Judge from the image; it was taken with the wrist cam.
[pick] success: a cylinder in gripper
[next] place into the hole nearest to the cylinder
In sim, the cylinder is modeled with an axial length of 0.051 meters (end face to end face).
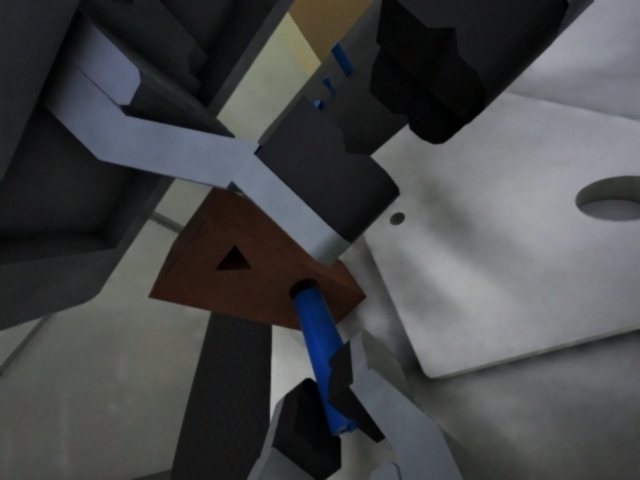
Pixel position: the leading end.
(307, 297)
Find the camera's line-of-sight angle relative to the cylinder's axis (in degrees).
52°
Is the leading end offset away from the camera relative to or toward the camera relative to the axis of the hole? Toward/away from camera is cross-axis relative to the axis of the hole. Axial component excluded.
away
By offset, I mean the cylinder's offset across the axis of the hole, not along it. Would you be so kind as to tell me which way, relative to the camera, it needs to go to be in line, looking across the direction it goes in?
Toward the camera
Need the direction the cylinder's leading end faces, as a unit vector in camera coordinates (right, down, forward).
[-0.33, -0.53, 0.78]
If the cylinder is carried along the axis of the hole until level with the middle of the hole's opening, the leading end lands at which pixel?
(306, 294)
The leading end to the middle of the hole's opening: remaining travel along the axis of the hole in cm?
0.18 cm
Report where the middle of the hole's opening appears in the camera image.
(305, 290)
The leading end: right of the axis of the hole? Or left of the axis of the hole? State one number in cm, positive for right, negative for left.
0.01
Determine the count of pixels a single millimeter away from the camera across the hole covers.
1.3
